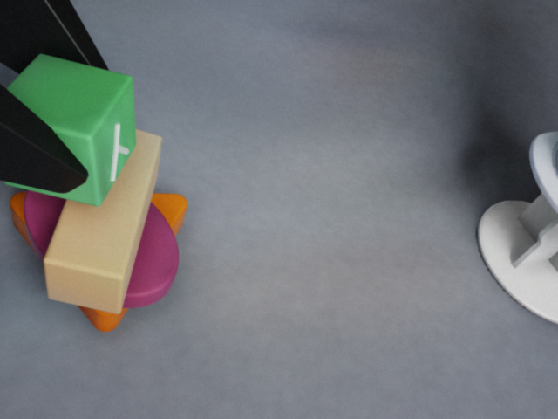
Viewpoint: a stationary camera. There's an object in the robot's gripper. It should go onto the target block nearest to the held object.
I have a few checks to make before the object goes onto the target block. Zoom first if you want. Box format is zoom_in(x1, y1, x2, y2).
zoom_in(0, 0, 330, 330)
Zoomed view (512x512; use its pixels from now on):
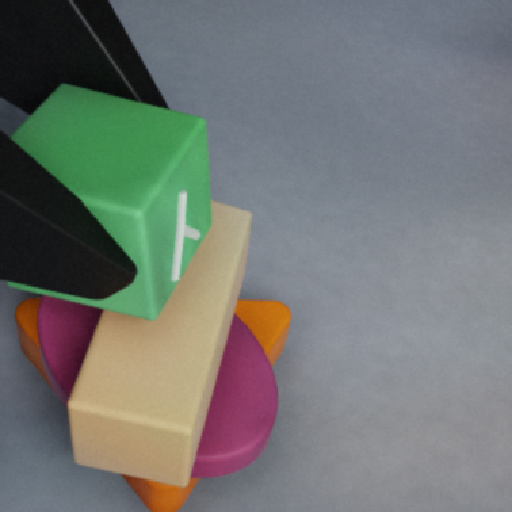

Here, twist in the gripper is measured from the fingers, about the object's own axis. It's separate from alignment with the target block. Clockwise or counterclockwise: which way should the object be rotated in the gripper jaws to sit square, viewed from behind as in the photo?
Counterclockwise

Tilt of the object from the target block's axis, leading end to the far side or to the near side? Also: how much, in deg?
5° to the near side

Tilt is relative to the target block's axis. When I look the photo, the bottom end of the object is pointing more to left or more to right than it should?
right

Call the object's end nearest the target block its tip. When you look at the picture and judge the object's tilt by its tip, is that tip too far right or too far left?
The tip is too far right.

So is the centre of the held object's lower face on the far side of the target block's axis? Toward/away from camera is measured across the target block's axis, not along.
yes

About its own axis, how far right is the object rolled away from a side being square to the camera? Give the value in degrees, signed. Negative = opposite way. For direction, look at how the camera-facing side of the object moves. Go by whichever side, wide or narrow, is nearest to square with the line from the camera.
-31

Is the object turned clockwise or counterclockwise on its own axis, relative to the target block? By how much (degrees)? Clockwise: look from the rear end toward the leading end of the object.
9° clockwise

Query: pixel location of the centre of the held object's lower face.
[116, 253]

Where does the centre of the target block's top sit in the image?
[169, 292]

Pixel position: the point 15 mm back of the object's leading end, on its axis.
[106, 192]

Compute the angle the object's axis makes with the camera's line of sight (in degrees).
47

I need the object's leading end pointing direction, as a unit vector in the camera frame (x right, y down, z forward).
[-0.15, 0.67, 0.73]

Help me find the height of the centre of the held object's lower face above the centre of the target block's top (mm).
4

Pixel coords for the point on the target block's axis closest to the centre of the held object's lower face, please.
[170, 280]

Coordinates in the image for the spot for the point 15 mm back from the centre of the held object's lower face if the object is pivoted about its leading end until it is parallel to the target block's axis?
[115, 197]

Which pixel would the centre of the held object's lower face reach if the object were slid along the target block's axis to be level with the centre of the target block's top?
[117, 266]

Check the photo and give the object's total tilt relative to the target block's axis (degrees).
8
